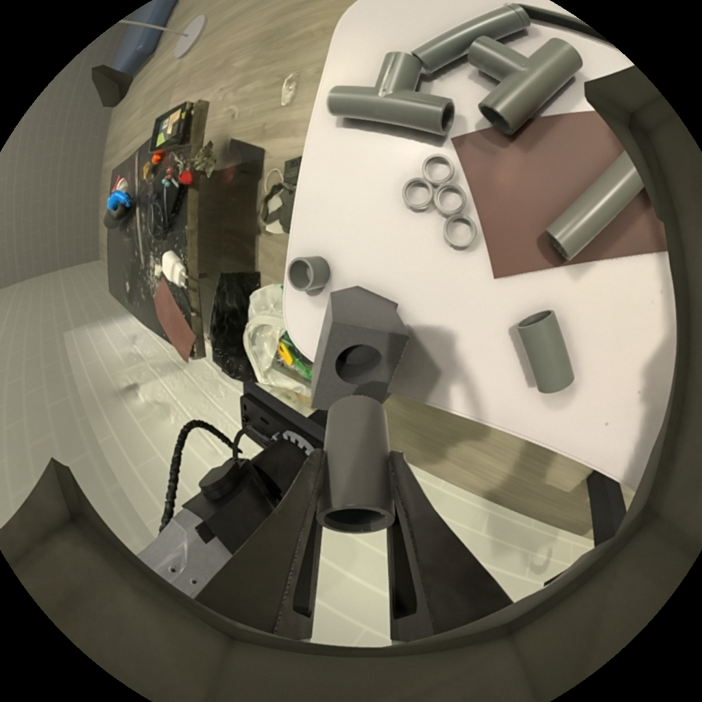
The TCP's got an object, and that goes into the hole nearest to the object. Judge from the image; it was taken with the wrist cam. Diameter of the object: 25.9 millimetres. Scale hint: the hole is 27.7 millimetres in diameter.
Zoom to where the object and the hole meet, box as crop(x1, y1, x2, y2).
crop(210, 270, 490, 550)
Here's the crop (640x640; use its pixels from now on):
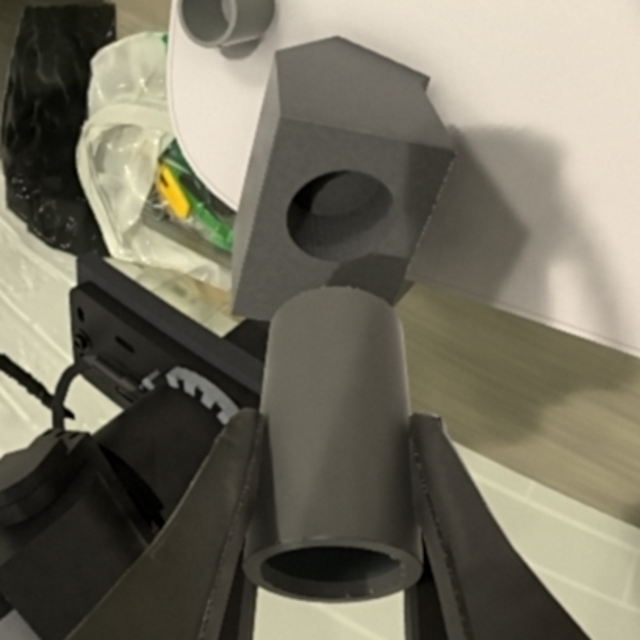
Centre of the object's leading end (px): (336, 334)
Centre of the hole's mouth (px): (341, 218)
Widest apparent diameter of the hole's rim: 111 px
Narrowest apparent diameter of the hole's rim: 90 px
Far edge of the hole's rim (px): (348, 260)
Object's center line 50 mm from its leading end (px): (332, 574)
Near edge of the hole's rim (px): (333, 170)
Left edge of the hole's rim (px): (286, 228)
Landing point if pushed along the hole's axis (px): (317, 215)
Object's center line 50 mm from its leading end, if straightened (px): (373, 571)

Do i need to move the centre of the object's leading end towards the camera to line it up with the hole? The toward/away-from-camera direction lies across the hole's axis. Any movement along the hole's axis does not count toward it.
No

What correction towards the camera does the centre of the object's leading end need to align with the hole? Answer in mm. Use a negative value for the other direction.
-2

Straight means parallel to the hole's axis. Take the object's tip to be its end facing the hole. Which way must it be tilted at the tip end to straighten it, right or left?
left

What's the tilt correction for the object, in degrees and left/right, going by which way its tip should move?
7° left
